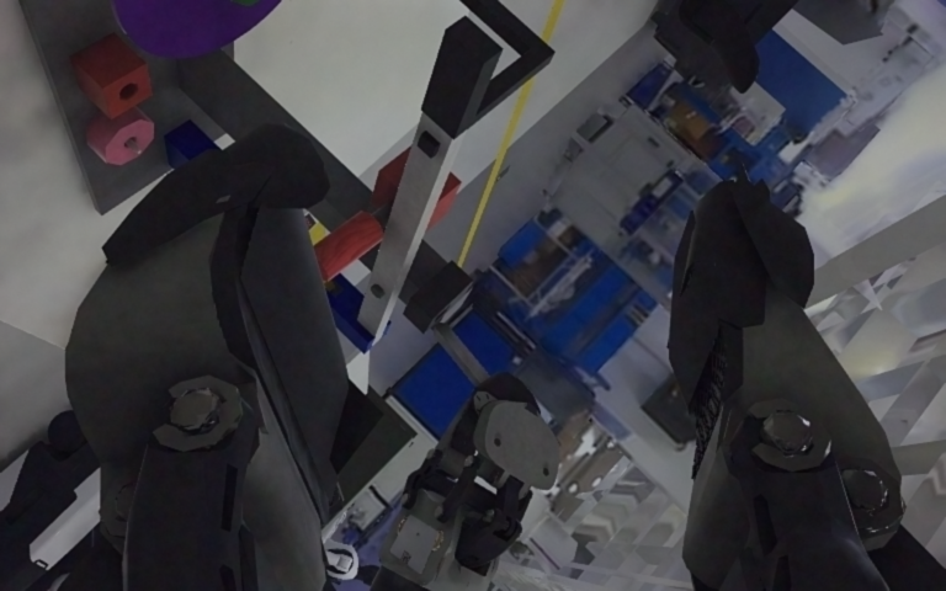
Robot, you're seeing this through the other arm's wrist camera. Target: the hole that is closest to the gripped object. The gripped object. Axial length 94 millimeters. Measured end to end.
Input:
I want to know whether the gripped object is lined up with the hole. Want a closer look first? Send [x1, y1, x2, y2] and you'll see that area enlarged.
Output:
[390, 270, 520, 400]
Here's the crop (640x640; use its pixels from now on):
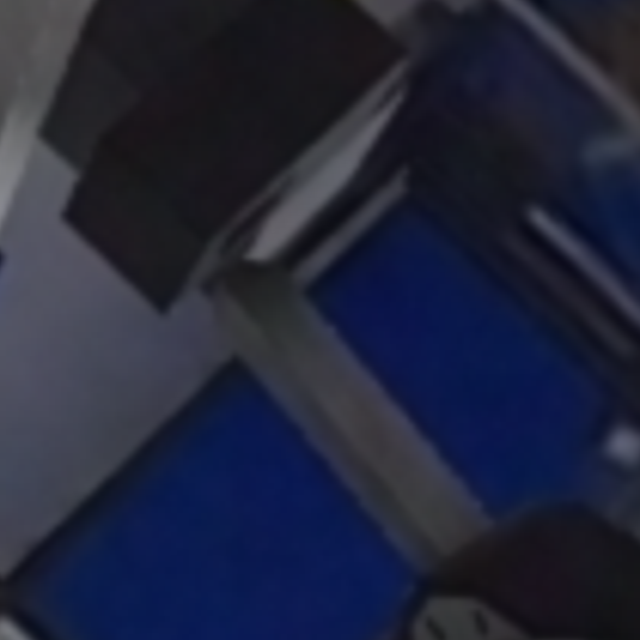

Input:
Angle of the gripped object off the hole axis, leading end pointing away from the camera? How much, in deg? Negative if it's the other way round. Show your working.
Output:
If it were straight, the gripped object would be seen about 84° from end-on
It's seen about 74° from end-on
Its back end leans 84 - 74 = 10° toward the camera, so its leading end points away from the camera
Final answer: 10

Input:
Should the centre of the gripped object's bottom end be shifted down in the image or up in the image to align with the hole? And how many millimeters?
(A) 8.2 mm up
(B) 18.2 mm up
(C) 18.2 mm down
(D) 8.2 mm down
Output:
A

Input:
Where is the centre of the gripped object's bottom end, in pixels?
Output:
(229, 274)

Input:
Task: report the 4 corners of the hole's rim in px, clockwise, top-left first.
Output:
(235, 228), (296, 170), (276, 204), (215, 261)

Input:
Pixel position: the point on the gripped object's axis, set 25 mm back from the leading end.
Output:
(344, 413)

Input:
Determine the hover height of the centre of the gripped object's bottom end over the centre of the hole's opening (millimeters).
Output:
2.4

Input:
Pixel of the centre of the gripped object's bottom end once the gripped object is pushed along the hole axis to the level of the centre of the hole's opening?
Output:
(216, 262)

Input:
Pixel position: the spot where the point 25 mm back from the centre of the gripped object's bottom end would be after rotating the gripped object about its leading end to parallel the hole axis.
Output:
(363, 402)

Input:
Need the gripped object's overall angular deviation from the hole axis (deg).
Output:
12
